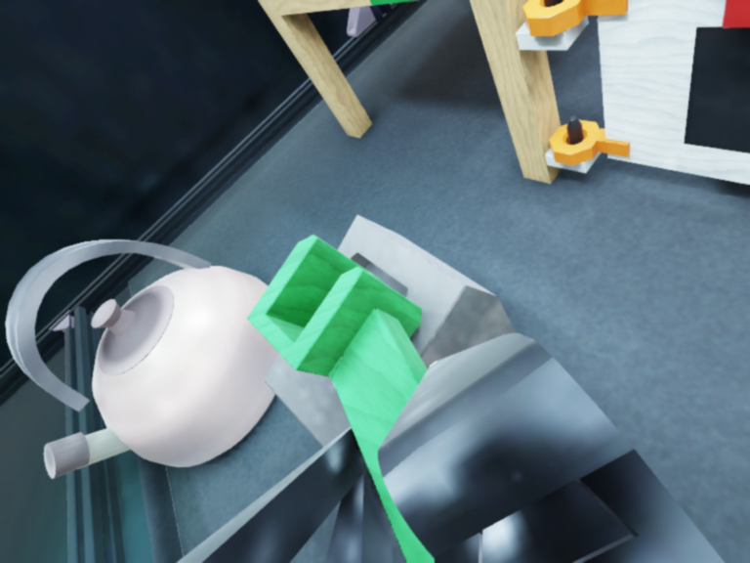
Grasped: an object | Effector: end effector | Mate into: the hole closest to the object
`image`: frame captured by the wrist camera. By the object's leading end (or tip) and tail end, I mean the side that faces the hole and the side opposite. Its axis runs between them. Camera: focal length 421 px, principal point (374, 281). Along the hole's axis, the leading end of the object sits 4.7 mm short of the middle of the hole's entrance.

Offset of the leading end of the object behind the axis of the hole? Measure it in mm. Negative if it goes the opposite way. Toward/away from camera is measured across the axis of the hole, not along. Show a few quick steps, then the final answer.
Leading end at (376, 330), hole at (357, 310)
Gap along the axis ≈ 4.7 mm
Pushed straight in, it lands at (384, 330)
Its miss has a component of 28.4 px toward the viewer
Scale that way ≈ 2.46 px/mm
Offset = 28.4 / 2.46 = 11.5 mm
Answer: -11.5

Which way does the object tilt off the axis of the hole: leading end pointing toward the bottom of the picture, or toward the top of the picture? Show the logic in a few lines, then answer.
Leading end at (376, 330)
30 mm back along its center line: (323, 306)
If it were straight, that would be at (318, 326)
The difference has a component of 20.6 px toward the top of the picture
At about 3.76 px/mm, that's 20.6 / 3.76 = 5.5 mm
Its tail end leans asin(5.5 / 30) = 11° that way, so its leading end points toward the bottom of the picture
Answer: Down

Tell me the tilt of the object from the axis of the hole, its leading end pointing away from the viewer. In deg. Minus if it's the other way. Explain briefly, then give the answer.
Leading end at (376, 330)
30 mm back along its center line: (323, 306)
If it were straight, that would be at (318, 326)
The difference has a component of 1.6 px toward the viewer
At about 2.94 px/mm, that's 1.6 / 2.94 = 0.5 mm
Its tail end leans asin(0.5 / 30) = 1° that way, so its leading end points away from the viewer
Answer: 1

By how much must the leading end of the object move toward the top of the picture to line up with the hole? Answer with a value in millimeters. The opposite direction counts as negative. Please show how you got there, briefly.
Leading end at (376, 330), hole at (357, 310)
Gap along the axis ≈ 4.7 mm
Pushed straight in, it lands at (384, 330)
Its miss has a component of 17.3 px toward the bottom of the picture
Scale that way ≈ 2.92 px/mm
Offset = 17.3 / 2.92 = 5.9 mm
Answer: 5.9

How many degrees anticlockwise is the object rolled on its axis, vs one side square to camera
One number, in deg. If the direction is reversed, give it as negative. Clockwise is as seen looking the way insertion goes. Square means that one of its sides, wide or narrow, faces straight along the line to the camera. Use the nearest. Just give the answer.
-13
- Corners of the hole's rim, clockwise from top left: (353, 249), (412, 291), (361, 375), (309, 327)
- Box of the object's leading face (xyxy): [330, 277, 427, 387]
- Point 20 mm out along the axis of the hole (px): (322, 306)
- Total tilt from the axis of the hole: 11°
